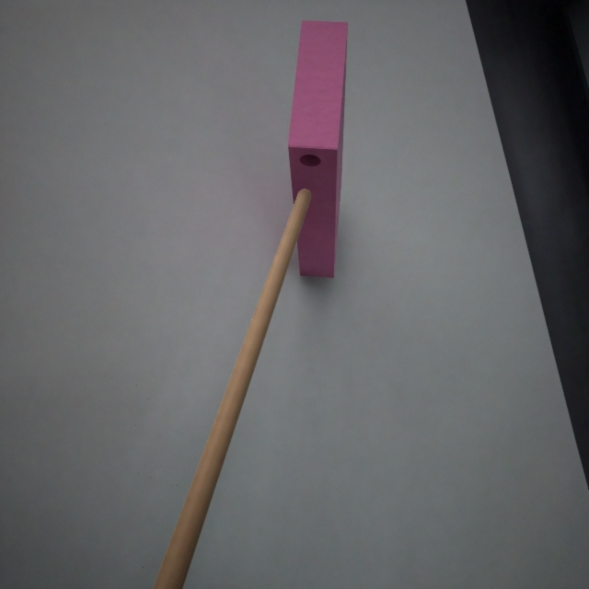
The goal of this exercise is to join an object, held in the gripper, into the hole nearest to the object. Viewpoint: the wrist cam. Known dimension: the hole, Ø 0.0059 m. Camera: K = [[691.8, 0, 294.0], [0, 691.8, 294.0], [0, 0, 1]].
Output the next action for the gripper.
Tilt the object's rear end 11° to the right and 8° further from the camera, pivoting on its leading end. Shift the object 5 mm nearer to the camera. Then guide it straight in.
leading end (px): (306, 190)
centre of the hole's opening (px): (310, 160)
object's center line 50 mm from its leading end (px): (251, 347)
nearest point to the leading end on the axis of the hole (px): (308, 181)
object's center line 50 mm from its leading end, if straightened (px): (289, 364)
